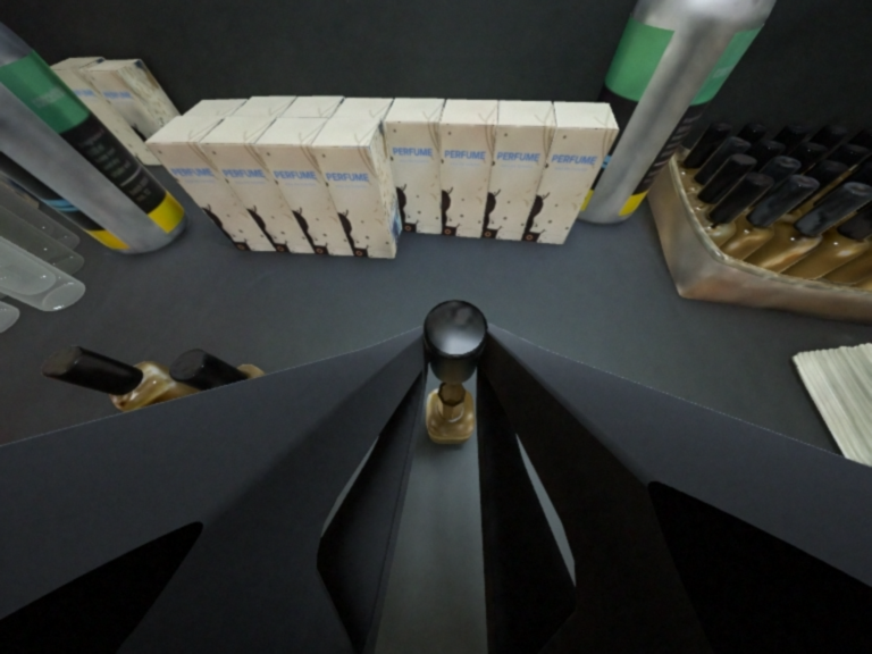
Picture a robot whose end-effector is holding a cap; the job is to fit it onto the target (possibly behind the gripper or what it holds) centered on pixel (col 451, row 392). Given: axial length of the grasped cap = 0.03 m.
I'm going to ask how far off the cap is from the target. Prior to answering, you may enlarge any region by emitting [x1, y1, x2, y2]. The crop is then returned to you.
[340, 260, 530, 450]
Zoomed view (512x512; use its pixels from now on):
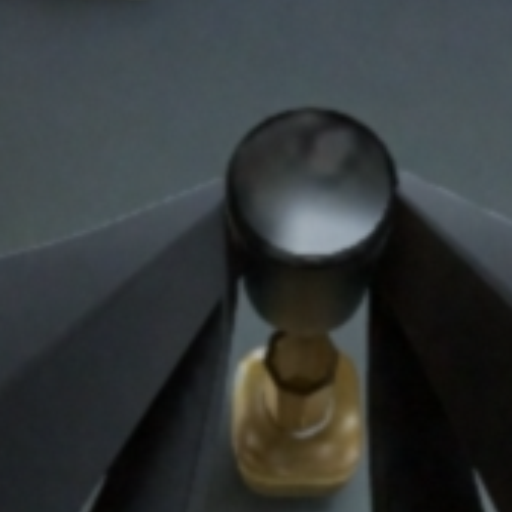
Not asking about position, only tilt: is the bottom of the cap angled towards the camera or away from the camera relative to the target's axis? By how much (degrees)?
away, 7°
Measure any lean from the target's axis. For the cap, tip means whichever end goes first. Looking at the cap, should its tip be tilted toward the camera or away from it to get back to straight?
toward
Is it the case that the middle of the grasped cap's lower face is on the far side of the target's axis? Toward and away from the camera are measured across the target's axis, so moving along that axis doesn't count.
yes
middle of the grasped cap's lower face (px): (305, 275)
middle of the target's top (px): (301, 358)
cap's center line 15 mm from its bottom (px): (307, 236)
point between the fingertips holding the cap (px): (305, 227)
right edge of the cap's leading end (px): (367, 280)
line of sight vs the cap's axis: 16°
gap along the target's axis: 23.9 mm
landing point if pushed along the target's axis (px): (300, 337)
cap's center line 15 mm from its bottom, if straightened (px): (308, 220)
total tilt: 7°
